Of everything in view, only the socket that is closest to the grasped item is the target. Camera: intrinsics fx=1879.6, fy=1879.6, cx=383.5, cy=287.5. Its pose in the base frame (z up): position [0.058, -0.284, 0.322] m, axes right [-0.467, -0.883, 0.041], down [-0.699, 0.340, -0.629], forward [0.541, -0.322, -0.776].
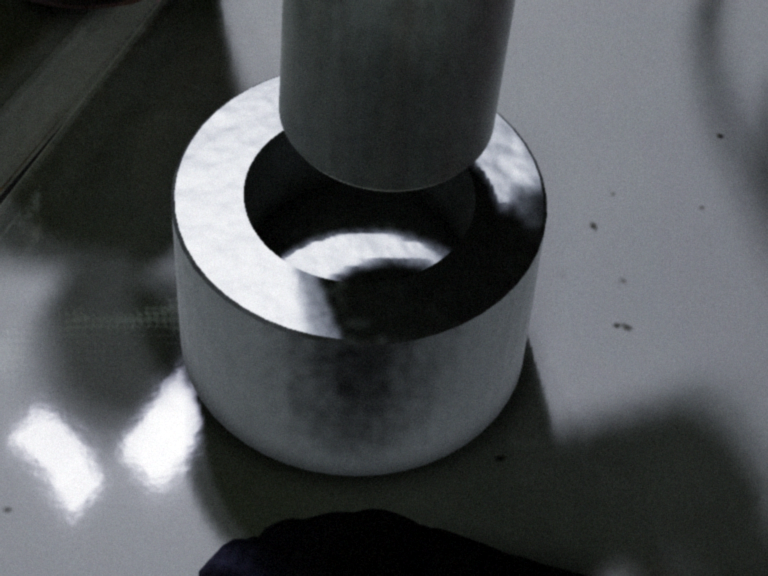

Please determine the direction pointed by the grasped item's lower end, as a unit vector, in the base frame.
[0.02, 0.01, -1.00]
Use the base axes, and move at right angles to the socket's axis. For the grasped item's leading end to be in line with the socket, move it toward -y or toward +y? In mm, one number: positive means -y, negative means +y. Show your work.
Move to the right ≈ -4.5 mm, along [-0.50, -0.87, 0.00]
Move further from the camera ≈ -7.3 mm, along [0.87, -0.50, 0.00]
y: -4.5 × -0.87 + -7.3 × -0.5 = 7.6 mm
=> -7.6
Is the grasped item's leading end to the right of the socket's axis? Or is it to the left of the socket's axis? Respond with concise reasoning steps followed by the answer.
Lower end at (387, 117), socket at (359, 193)
Gap along the axis ≈ 14.2 mm
Pushed straight in, it lands at (384, 167)
Its miss has a component of 22.9 px to the right
Scale that way ≈ 5.04 px/mm
Offset = 22.9 / 5.04 = 4.5 mm
=> right
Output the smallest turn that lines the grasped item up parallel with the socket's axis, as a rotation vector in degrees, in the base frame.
[-1, 1, 0]
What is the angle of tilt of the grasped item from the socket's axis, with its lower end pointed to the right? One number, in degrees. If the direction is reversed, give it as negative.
-1
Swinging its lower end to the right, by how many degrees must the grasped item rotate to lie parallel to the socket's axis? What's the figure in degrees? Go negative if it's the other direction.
+1
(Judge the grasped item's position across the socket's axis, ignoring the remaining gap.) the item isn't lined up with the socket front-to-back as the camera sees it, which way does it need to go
forward, toward the camera
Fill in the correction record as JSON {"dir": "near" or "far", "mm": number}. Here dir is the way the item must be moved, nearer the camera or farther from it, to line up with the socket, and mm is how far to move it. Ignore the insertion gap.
{"dir": "near", "mm": 7.3}
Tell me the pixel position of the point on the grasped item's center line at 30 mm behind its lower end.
(397, 3)
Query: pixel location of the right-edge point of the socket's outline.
(475, 199)
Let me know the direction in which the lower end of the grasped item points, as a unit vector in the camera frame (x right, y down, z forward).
[-0.06, 0.62, 0.78]
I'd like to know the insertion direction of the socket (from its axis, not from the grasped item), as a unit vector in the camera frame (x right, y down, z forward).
[-0.04, 0.63, 0.78]
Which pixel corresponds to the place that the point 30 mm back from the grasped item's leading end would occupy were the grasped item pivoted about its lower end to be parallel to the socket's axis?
(394, 1)
